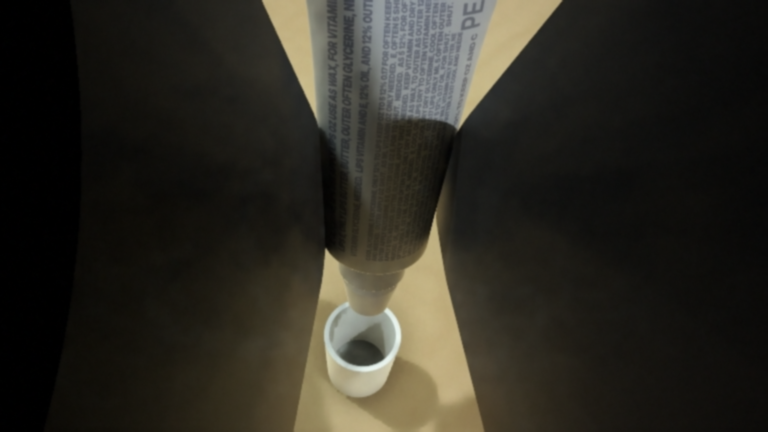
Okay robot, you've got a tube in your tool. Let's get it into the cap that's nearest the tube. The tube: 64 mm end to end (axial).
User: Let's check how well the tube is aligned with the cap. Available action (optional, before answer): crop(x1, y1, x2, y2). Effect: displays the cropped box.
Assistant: crop(120, 92, 460, 432)
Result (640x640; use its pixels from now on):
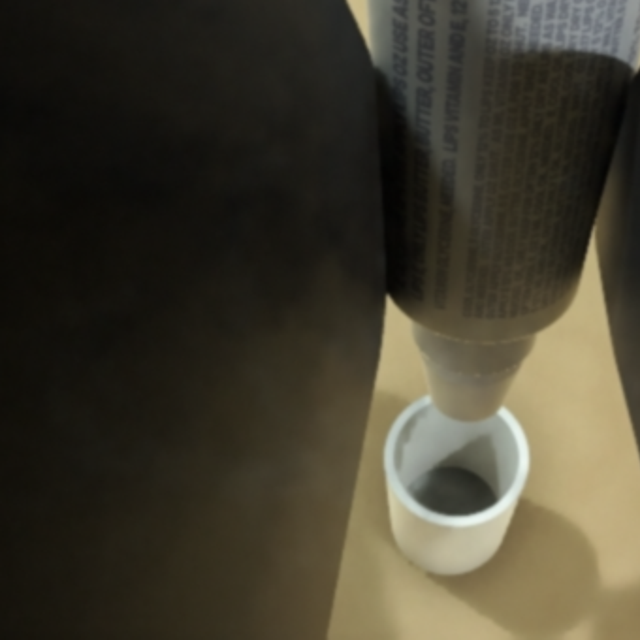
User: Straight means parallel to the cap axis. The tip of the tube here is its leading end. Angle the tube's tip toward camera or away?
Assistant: away
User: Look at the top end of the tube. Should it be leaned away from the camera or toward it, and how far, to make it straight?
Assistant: Toward the camera, 12.4 degrees
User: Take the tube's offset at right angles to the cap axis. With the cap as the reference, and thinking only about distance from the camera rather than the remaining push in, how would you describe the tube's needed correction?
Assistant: Further from the camera
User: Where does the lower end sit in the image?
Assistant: (467, 395)
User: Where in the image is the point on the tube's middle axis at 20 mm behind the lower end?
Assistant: (486, 230)
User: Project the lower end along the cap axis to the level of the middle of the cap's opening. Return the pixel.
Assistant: (455, 469)
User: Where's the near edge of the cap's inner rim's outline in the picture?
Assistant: (447, 515)
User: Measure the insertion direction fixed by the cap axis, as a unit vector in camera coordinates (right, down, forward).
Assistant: [-0.09, 0.57, 0.82]
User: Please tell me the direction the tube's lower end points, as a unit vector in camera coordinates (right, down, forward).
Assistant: [-0.09, 0.73, 0.67]
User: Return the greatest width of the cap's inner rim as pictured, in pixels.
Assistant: 124 px
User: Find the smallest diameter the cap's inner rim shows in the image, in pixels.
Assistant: 116 px
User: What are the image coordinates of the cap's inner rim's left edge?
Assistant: (395, 445)
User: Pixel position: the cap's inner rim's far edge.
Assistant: (465, 399)
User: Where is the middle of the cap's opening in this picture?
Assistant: (457, 455)
